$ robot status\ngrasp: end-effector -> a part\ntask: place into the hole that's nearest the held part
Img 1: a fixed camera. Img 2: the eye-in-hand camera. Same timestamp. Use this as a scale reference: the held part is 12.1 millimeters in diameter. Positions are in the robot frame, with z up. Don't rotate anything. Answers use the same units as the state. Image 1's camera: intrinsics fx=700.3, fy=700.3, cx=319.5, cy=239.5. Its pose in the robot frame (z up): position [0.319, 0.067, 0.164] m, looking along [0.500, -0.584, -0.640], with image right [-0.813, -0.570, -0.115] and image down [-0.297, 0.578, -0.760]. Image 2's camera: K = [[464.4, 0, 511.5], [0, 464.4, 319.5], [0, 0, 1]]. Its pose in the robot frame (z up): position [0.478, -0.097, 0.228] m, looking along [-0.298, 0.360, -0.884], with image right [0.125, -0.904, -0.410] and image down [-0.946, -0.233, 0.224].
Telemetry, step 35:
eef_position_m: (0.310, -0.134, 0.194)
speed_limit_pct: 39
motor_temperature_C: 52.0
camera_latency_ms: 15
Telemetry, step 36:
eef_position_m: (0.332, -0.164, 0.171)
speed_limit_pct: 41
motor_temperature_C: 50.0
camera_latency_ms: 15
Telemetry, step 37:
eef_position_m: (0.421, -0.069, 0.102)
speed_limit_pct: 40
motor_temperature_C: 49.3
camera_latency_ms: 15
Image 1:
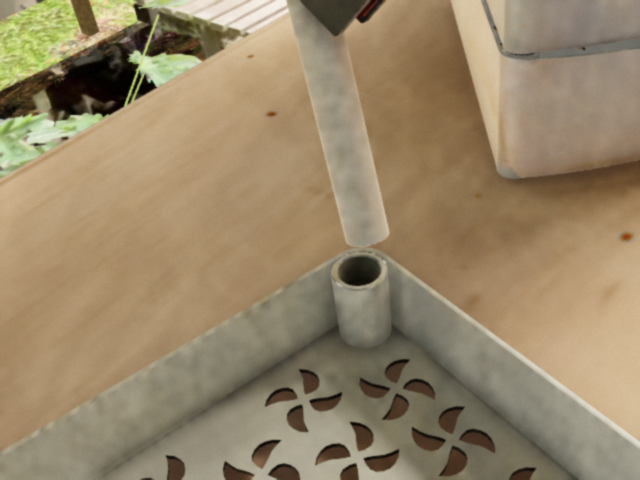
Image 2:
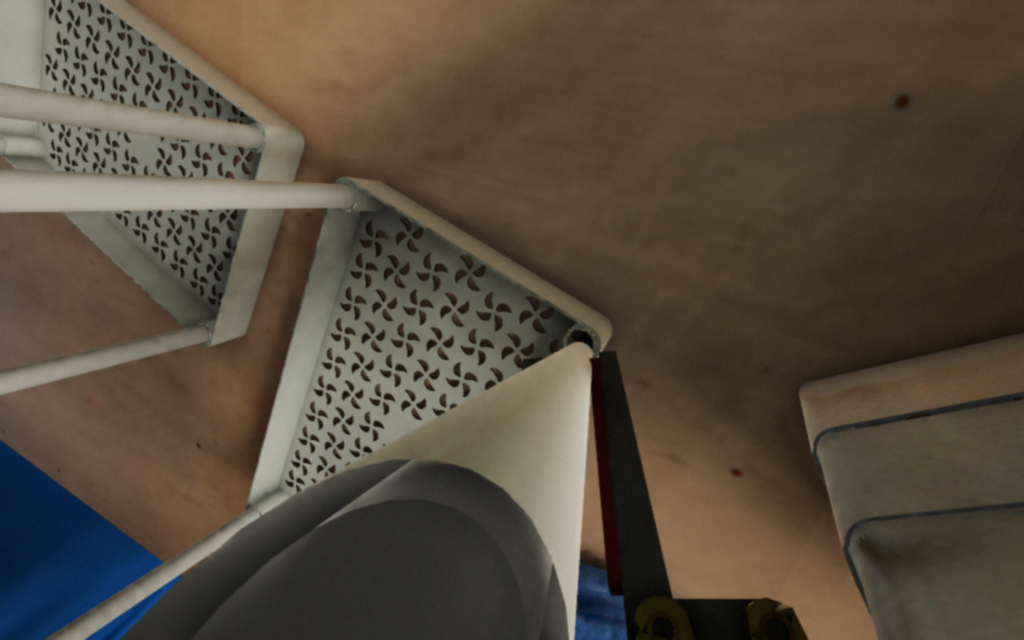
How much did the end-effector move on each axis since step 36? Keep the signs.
(0.089, 0.095, -0.069)

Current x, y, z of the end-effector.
(0.421, -0.069, 0.102)

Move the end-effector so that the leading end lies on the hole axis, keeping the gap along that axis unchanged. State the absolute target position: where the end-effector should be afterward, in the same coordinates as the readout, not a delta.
(0.423, -0.066, 0.102)

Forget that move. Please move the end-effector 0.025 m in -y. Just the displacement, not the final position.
(0.000, -0.025, 0.000)
